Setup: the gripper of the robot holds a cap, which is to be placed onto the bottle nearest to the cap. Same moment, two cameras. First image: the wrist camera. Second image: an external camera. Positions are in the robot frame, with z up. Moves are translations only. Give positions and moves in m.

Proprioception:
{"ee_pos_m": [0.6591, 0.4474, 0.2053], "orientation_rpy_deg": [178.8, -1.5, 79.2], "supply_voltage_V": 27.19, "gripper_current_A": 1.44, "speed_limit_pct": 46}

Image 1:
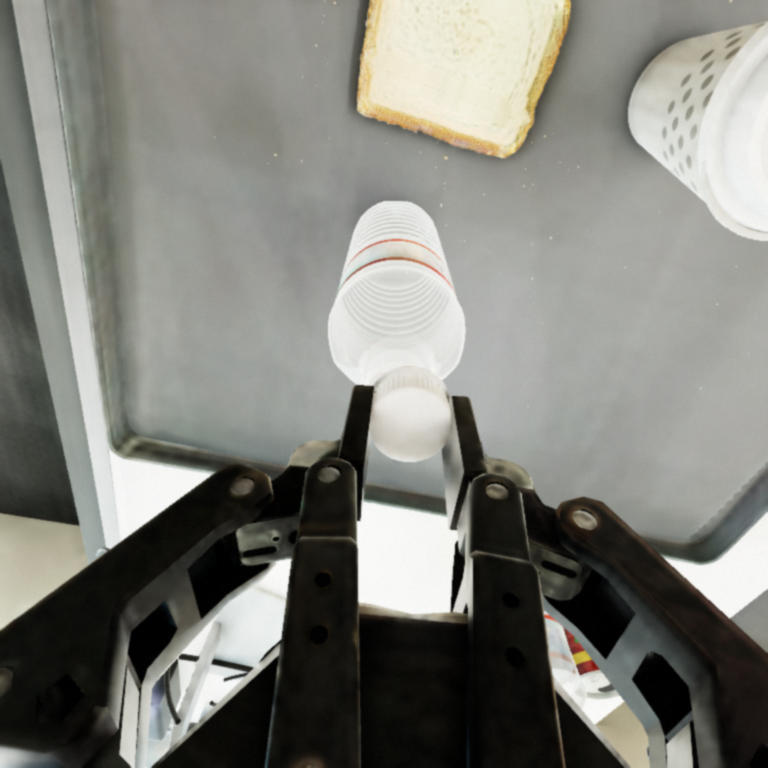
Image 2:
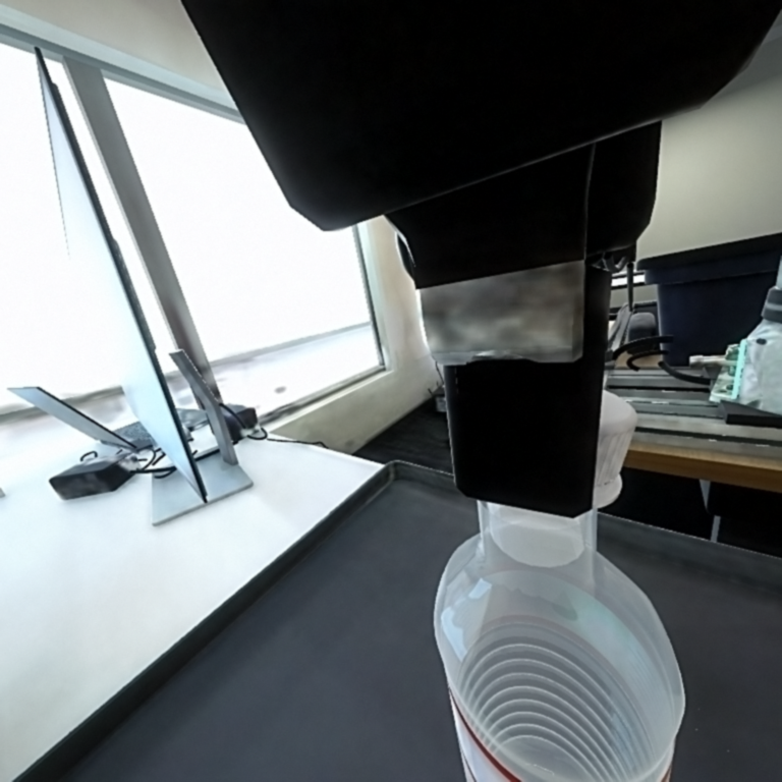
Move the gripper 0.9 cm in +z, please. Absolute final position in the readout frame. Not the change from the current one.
[0.6591, 0.4474, 0.2143]

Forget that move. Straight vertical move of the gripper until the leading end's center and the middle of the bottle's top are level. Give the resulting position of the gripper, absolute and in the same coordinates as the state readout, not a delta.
[0.6591, 0.4474, 0.1969]
